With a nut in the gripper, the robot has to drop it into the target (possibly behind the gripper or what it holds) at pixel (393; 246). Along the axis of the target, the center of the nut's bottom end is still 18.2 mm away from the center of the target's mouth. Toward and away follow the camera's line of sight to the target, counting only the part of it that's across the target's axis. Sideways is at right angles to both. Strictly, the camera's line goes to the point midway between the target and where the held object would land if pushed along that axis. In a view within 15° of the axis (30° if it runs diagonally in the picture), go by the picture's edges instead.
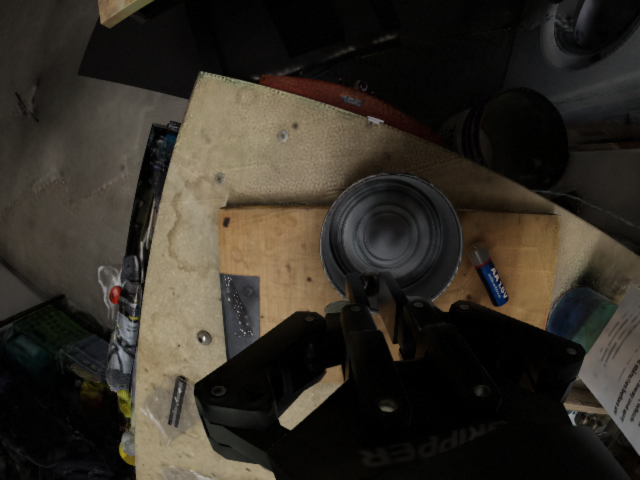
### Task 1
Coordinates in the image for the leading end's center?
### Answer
[367, 284]
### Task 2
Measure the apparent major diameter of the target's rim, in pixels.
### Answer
142
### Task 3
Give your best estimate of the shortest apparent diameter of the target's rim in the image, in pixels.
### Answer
137
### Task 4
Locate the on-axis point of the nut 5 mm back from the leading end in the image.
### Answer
[369, 287]
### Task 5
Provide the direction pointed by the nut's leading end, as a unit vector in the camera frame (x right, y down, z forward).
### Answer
[-0.03, -0.25, 0.97]
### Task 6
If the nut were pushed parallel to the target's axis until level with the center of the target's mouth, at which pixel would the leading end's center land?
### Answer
[365, 273]
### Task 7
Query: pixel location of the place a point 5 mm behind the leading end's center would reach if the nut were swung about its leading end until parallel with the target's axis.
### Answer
[368, 287]
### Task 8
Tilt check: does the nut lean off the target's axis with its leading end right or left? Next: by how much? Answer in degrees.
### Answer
5° left
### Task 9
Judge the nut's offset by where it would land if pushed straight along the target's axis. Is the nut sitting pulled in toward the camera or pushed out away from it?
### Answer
Pushed out away from the camera, 9.7 mm.
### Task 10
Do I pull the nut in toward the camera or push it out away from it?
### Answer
Pull it in toward the camera, 9.7 mm.
